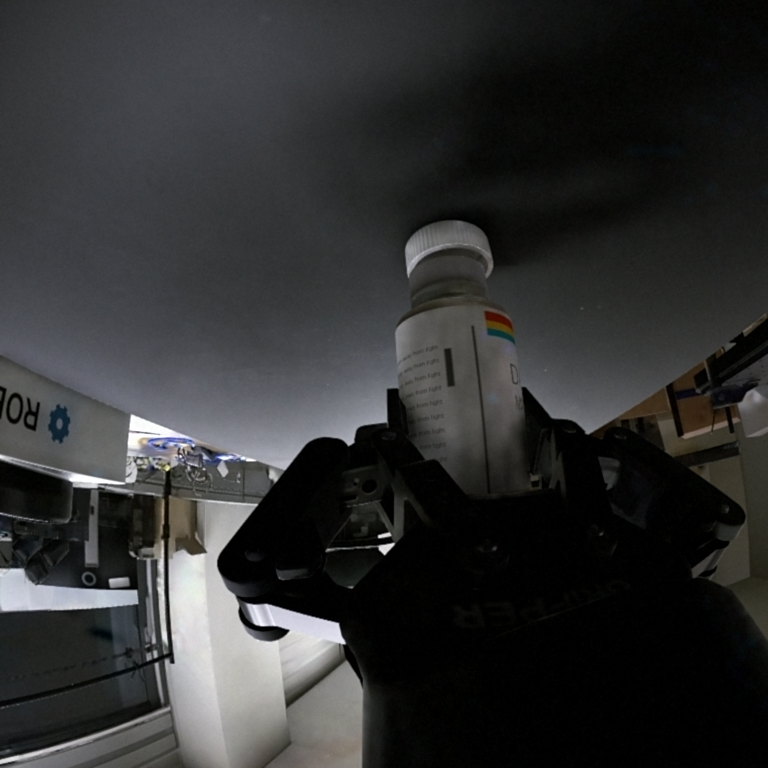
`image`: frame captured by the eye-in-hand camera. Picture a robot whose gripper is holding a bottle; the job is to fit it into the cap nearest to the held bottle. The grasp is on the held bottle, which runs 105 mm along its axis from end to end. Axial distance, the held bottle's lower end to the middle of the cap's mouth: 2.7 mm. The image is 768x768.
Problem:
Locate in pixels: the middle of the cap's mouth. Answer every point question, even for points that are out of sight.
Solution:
(450, 271)
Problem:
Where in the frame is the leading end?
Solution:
(446, 276)
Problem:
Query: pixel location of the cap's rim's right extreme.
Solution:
(488, 265)
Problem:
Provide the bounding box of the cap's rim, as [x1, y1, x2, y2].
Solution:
[412, 247, 488, 291]
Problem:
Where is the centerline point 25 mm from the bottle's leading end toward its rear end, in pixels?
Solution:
(453, 326)
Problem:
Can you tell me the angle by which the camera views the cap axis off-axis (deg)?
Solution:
56
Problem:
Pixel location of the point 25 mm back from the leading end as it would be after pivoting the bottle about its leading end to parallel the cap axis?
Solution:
(454, 324)
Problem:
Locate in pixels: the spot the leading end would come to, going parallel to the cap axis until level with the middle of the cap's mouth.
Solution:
(446, 271)
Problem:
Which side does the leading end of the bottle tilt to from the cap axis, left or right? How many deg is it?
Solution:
1° right
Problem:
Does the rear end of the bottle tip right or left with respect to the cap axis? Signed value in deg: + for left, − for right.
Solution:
1
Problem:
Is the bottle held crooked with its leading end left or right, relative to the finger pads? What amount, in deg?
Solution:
2° left
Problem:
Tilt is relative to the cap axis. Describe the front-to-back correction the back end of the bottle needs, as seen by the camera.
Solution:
Leaning toward the camera
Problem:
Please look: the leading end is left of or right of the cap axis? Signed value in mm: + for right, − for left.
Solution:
-2
